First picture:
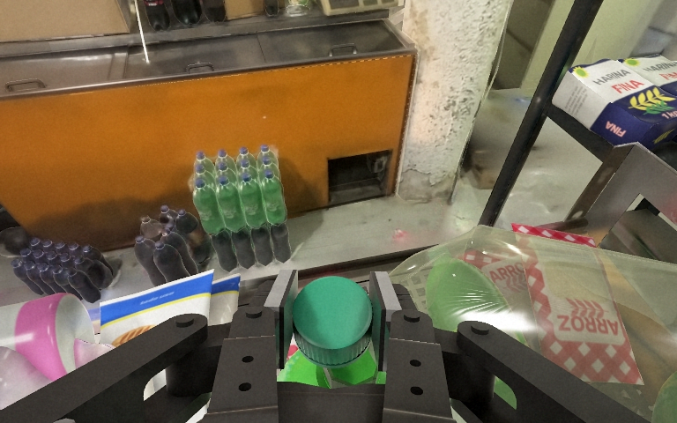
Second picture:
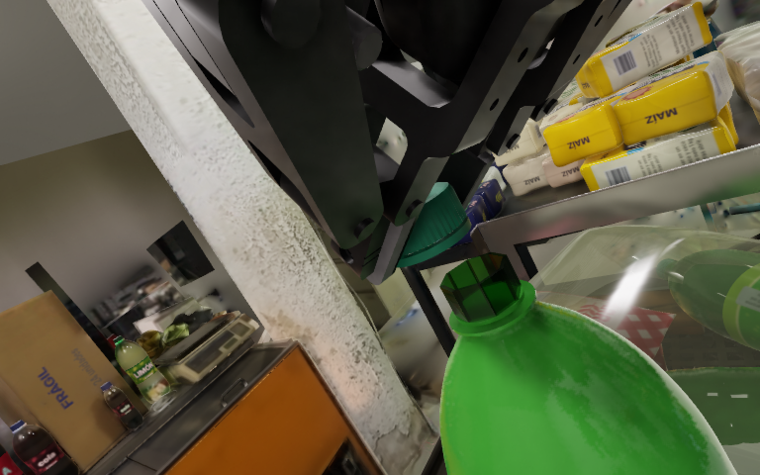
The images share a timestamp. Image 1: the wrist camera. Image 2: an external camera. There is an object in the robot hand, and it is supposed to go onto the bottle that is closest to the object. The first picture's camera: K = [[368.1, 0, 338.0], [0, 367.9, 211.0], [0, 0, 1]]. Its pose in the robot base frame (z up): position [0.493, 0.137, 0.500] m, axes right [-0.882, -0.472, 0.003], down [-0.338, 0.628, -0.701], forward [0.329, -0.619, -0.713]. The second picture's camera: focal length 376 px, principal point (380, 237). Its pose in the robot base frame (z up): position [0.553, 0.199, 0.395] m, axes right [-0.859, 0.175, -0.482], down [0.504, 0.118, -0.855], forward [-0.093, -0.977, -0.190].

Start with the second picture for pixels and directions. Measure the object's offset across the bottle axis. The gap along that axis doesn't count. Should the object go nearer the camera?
No
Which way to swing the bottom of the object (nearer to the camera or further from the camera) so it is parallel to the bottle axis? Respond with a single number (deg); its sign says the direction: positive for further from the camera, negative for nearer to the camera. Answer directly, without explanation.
-1.3
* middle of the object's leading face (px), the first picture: (333, 328)
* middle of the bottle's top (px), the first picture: (353, 356)
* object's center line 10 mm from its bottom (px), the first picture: (332, 317)
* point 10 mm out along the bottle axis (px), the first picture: (353, 346)
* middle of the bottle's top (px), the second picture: (472, 270)
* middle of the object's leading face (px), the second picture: (429, 242)
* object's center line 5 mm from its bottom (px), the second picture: (422, 230)
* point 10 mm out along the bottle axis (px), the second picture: (460, 247)
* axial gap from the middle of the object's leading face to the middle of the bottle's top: 17.3 mm
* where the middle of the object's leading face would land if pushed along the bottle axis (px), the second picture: (451, 284)
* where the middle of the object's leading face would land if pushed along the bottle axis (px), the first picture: (333, 347)
